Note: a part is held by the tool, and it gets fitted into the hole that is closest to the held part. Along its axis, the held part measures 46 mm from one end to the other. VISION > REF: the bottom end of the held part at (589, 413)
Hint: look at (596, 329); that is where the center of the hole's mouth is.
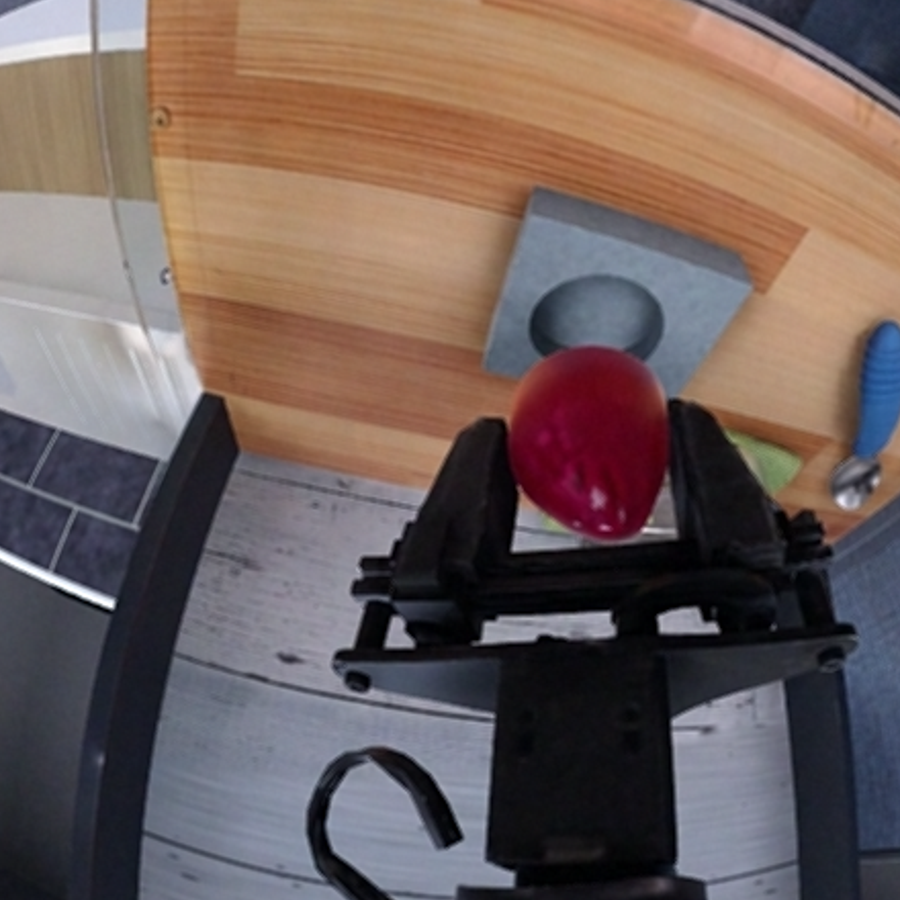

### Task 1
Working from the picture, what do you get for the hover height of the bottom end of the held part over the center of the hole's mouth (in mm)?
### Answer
34.2 mm

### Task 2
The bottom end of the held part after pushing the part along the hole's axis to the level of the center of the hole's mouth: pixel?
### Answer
(586, 331)

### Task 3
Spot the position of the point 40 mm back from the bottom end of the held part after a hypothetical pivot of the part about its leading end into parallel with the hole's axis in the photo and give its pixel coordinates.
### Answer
(591, 545)

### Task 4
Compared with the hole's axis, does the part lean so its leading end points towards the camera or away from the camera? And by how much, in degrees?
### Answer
away, 16.3°

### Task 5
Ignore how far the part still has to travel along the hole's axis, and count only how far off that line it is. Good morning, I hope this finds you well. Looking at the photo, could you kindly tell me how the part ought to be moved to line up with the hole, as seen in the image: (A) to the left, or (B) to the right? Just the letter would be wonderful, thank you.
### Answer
B

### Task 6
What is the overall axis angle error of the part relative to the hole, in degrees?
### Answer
16.3°
